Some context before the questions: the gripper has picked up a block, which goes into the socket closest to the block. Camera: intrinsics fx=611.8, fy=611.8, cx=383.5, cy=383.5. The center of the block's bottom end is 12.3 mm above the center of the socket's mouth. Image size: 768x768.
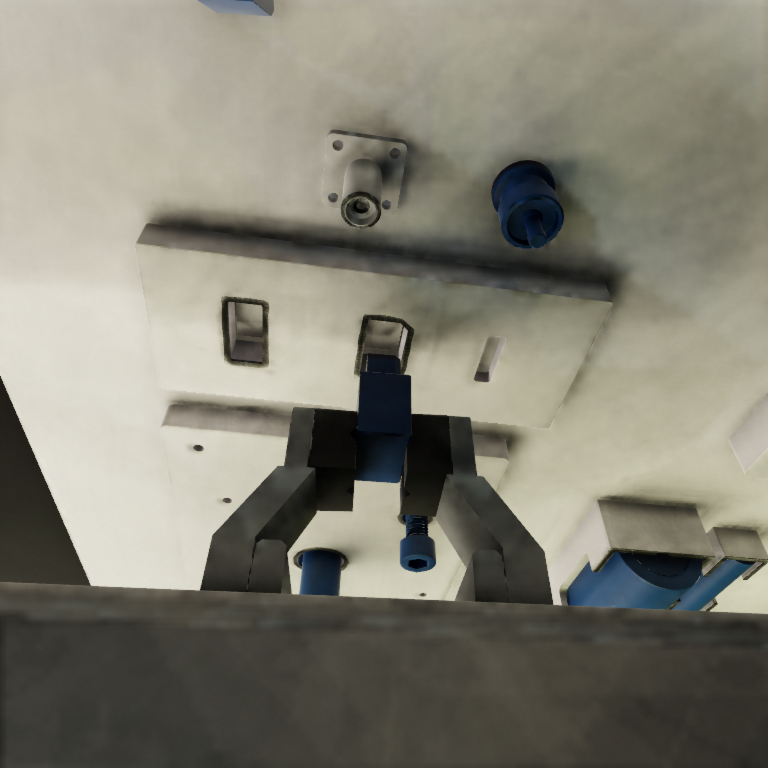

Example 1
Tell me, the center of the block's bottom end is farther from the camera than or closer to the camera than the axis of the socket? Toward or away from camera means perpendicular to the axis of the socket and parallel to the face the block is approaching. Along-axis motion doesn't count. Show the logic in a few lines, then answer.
Leading end at (381, 375), socket at (383, 350)
Gap along the axis ≈ 12.3 mm
Pushed straight in, it lands at (381, 342)
Its miss has a component of 7.4 px closer to the camera
Scale that way ≈ 2.78 px/mm
Offset = 7.4 / 2.78 = 2.7 mm
So: Closer

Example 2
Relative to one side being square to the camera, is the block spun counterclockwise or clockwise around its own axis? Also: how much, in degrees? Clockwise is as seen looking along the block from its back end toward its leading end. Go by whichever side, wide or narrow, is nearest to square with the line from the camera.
5° clockwise

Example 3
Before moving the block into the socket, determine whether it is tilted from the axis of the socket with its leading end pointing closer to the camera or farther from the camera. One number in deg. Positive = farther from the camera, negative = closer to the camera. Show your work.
If it were straight, the block would be seen about 45° from end-on
It's seen about 51° from end-on
Its back end leans 51 - 45 = 6° farther from the camera, so its leading end points closer to the camera
So: -6
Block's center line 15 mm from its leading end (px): (379, 424)
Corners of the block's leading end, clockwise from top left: (367, 353), (401, 355), (393, 396), (362, 393)
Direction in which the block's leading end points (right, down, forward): [0.02, -0.78, 0.62]
